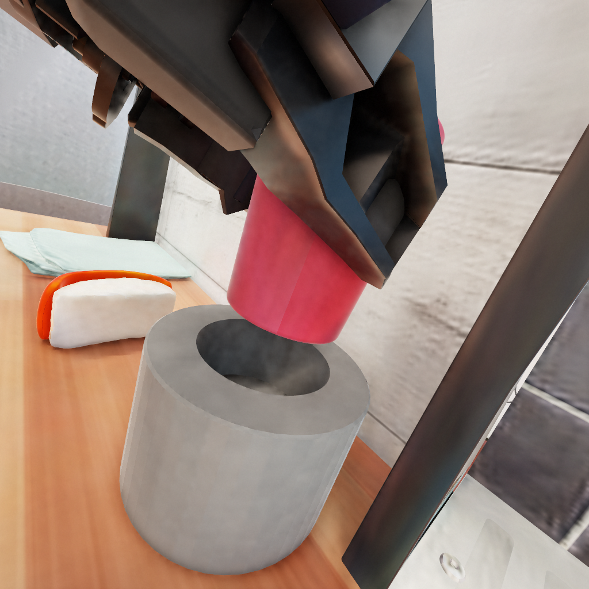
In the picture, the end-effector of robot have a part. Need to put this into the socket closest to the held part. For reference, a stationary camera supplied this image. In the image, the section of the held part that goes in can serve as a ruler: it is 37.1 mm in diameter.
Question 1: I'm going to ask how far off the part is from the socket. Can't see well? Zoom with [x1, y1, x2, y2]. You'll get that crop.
[150, 170, 450, 470]
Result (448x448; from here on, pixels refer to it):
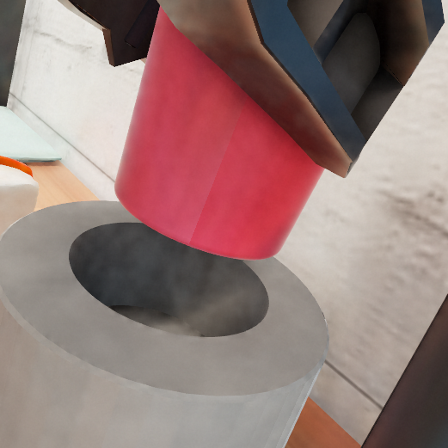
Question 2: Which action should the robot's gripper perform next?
Tilt the part's top 3° to the left and 2° nearer to the camera, pivoting on its leading end. Then slide it straight in.
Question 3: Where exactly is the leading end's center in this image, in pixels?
(197, 217)
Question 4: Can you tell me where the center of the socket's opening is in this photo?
(173, 268)
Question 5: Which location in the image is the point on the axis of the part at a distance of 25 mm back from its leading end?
(246, 94)
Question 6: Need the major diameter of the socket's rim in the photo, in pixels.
206 px
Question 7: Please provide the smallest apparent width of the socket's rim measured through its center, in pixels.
101 px
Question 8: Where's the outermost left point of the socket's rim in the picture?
(76, 237)
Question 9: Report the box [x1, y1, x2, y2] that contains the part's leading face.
[112, 180, 279, 263]
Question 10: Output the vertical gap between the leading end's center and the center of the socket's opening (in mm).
12.8 mm
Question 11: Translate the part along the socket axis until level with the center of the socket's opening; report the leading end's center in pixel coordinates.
(179, 273)
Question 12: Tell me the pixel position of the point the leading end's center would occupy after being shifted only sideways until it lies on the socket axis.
(191, 212)
